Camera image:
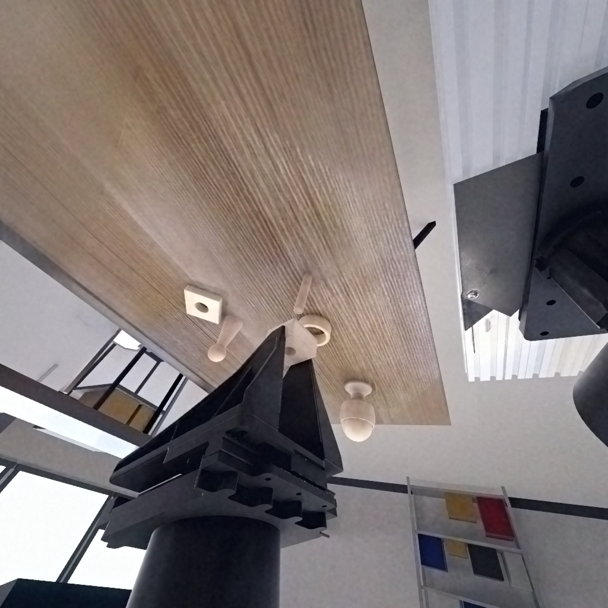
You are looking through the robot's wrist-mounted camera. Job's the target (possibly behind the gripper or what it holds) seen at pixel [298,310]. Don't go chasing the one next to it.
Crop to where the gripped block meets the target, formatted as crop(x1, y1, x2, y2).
crop(250, 290, 350, 390)
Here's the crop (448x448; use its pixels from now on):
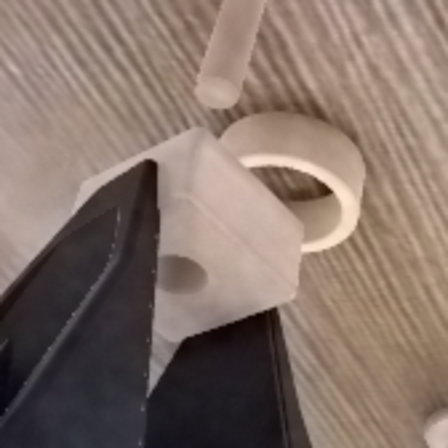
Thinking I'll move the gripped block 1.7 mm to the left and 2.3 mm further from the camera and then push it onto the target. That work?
Not yet. That move goes the wrong way. Swing the gripped block's back end 3 degrees to the left and 3 degrees further from the camera, pivoting on its leading end. Shift the gripped block 1.7 mm to the left and 2.3 mm nearer to the camera. Then slide it straight on.
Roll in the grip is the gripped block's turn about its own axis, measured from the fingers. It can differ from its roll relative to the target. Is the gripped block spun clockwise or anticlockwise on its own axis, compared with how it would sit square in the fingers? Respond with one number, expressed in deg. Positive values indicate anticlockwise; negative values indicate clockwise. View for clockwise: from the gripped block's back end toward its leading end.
2
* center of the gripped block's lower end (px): [193, 205]
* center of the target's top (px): [216, 94]
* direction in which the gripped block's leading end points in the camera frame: [0.13, -0.65, 0.75]
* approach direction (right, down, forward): [0.19, -0.68, 0.71]
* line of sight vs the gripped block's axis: 50 degrees
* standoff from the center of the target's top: 25.2 mm
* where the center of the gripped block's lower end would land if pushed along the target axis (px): [222, 104]
